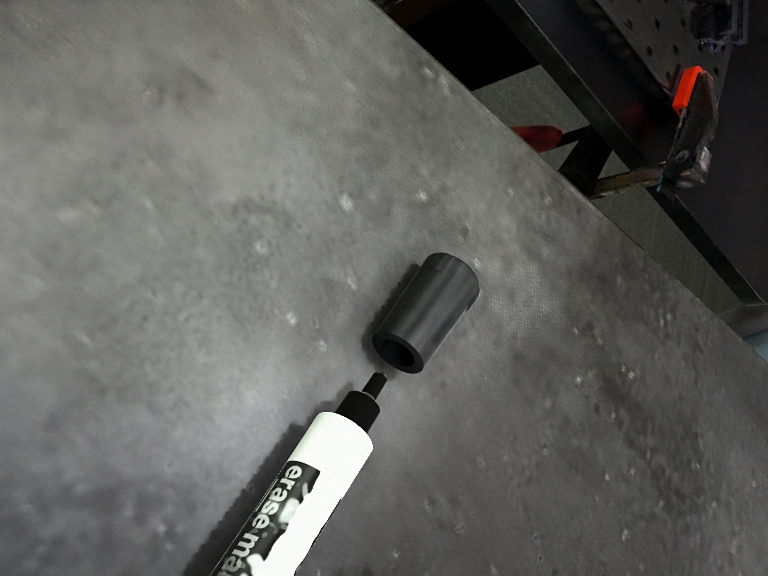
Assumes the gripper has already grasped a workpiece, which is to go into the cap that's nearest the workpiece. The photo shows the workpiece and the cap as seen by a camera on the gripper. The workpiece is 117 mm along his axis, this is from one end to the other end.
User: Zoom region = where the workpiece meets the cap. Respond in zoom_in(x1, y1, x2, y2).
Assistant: zoom_in(290, 280, 470, 460)
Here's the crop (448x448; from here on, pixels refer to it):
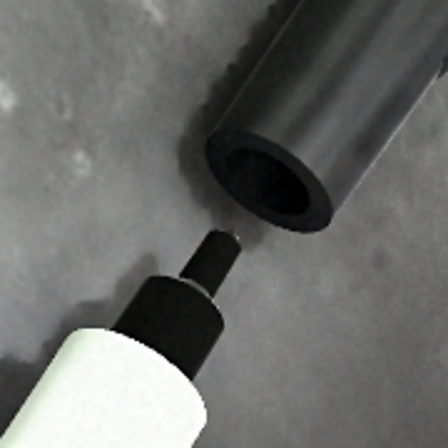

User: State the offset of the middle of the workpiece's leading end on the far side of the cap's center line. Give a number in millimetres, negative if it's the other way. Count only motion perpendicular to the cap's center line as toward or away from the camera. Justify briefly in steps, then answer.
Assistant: Leading end at (233, 228), cap at (267, 181)
Gap along the axis ≈ 9.0 mm
Pushed straight in, it lands at (276, 167)
Its miss has a component of 16.2 px closer to the camera
Scale that way ≈ 4.51 px/mm
Offset = 16.2 / 4.51 = 3.6 mm
So: -3.6

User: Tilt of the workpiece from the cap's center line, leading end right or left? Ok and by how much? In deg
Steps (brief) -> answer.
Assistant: Leading end at (233, 228)
20 mm back along its center line: (139, 375)
If it were straight, that would be at (130, 374)
The difference has a component of 7.6 px right
At about 10.06 px/mm, that's 7.6 / 10.06 = 0.8 mm
Its rear end leans asin(0.8 / 20) = 2° that way, so its leading end points left
So: left, 2 deg

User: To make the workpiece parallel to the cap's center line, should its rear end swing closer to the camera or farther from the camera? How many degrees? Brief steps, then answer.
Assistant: If it were straight, the workpiece would be seen about 63° from end-on
It's seen about 59° from end-on
Its rear end leans 63 - 59 = 4° closer to the camera, so its leading end points farther from the camera
So: farther, 4 deg
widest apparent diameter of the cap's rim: 98 px
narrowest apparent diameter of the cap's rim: 47 px
